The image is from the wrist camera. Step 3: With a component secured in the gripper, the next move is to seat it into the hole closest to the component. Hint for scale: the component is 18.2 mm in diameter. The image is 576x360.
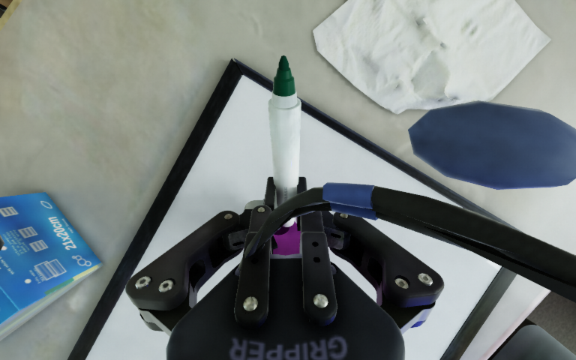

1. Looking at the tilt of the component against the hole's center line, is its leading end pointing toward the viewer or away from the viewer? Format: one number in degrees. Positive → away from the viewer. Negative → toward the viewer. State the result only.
16

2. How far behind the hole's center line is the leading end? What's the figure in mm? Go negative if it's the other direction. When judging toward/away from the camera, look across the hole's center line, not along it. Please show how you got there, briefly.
Leading end at (286, 221), hole at (278, 227)
Gap along the axis ≈ 3.2 mm
Pushed straight in, it lands at (286, 223)
Its miss has a component of 3.2 px away from the viewer
Scale that way ≈ 0.76 px/mm
Offset = 3.2 / 0.76 = 4.2 mm
Final answer: 4.2

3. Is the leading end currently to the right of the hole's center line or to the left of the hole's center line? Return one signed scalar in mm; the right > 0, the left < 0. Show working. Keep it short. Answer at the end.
Leading end at (286, 221), hole at (278, 227)
Gap along the axis ≈ 3.2 mm
Pushed straight in, it lands at (286, 223)
Its miss has a component of 8.4 px to the right
Scale that way ≈ 1.13 px/mm
Offset = 8.4 / 1.13 = 7.4 mm
Final answer: 7.4
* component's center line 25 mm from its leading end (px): (286, 203)
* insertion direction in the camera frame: [0.01, 0.87, 0.50]
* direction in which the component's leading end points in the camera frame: [0.01, 0.69, 0.72]
